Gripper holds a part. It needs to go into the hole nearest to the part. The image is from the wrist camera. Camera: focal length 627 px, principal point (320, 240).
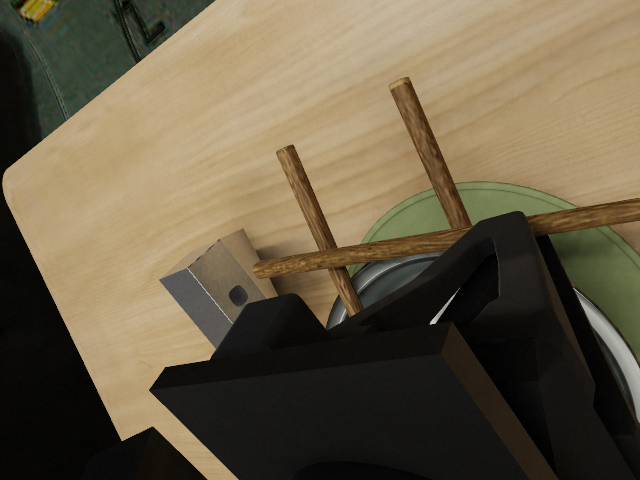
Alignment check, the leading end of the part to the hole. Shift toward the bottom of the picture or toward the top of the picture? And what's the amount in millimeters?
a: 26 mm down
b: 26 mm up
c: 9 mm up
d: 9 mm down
d
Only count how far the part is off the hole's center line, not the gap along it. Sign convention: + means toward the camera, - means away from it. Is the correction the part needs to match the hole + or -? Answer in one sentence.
The correction is -.
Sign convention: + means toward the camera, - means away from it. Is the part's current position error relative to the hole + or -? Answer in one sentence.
The error is +.
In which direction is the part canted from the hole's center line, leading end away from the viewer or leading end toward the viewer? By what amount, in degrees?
toward, 3°
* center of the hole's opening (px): (238, 295)
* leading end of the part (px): (259, 270)
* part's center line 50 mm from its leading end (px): (333, 258)
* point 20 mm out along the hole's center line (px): (259, 289)
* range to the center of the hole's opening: 30.8 cm
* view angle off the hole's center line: 30°
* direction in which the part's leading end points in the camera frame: [-0.66, 0.13, 0.74]
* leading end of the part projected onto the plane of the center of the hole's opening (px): (231, 279)
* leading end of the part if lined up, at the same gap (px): (266, 287)
